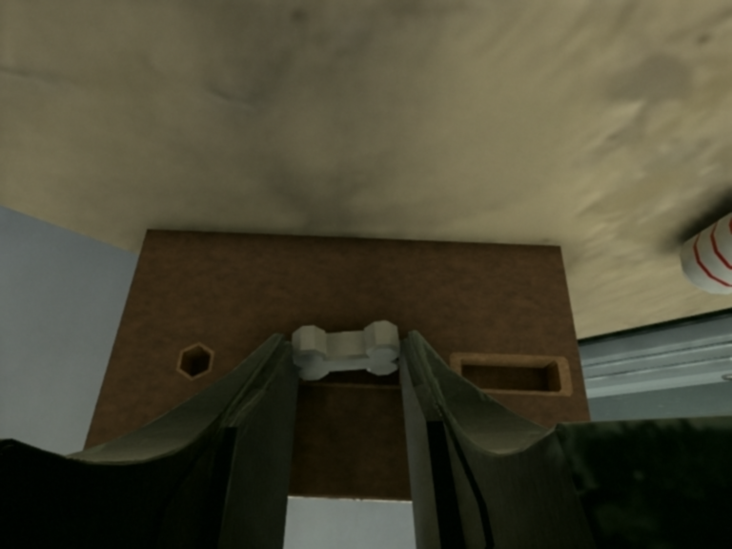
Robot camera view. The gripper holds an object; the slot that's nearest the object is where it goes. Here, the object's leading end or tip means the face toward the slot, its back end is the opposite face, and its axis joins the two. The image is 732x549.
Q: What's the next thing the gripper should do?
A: Tilt the object's back end 15 deg toward the camera, pivoting on its leading end. Roll it 6 deg clockwise, as seen from its back end. Move the object 1.7 mm right and 0.6 mm away from the camera. Then guide it straight in.

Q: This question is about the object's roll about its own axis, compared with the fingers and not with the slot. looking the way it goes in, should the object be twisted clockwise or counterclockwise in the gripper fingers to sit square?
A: clockwise

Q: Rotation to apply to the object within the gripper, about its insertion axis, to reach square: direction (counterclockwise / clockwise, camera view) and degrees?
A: clockwise, 2°
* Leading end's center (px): [347, 365]
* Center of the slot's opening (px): [352, 367]
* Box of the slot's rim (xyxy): [302, 349, 402, 385]
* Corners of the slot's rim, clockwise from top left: [305, 349], [402, 353], [402, 385], [302, 381]
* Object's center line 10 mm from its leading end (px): [346, 348]
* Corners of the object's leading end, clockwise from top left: [302, 354], [390, 348], [394, 375], [302, 382]
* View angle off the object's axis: 30 deg
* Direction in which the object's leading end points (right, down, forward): [0.02, 0.66, 0.75]
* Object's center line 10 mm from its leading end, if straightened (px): [346, 356]
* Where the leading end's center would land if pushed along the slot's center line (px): [347, 369]
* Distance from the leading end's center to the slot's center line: 1.8 mm
